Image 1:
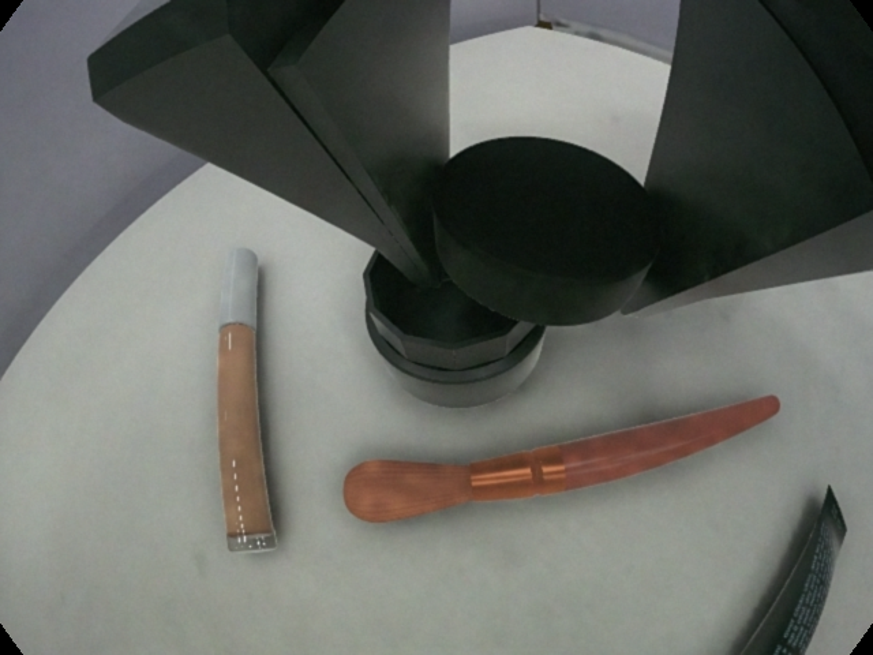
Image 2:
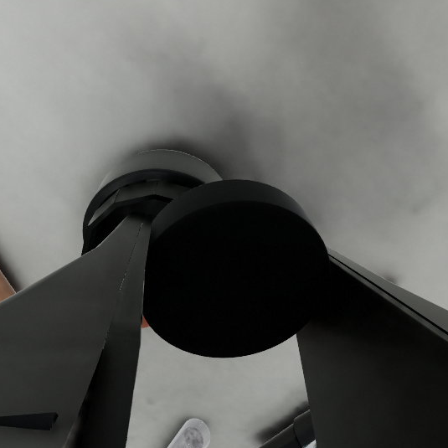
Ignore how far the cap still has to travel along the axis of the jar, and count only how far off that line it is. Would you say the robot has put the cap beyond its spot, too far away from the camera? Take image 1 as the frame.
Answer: Yes
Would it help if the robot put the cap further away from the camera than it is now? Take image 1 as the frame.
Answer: No
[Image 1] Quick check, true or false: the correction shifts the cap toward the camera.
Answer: True
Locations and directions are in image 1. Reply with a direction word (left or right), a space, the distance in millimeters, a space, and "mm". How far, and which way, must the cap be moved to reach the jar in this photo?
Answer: left 19.8 mm
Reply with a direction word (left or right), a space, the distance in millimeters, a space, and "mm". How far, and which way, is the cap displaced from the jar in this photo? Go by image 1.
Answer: right 19.8 mm
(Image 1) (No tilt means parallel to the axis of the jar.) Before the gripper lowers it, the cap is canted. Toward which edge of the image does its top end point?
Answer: Right
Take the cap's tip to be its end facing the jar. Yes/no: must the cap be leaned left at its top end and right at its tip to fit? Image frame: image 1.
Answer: yes
